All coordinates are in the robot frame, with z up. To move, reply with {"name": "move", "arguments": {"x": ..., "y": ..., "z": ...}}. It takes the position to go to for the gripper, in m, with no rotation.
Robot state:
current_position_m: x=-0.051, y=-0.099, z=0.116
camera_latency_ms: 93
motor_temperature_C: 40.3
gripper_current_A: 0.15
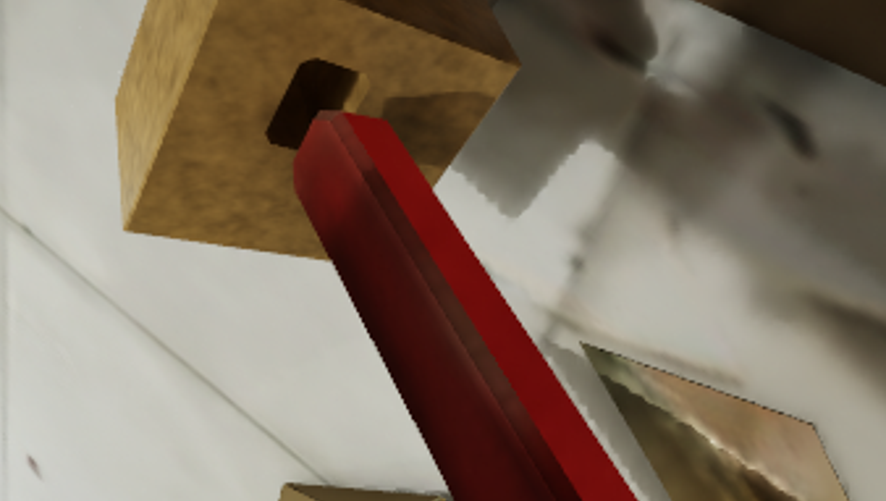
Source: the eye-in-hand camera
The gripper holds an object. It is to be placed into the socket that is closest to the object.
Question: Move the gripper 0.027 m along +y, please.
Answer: {"name": "move", "arguments": {"x": -0.051, "y": -0.072, "z": 0.116}}
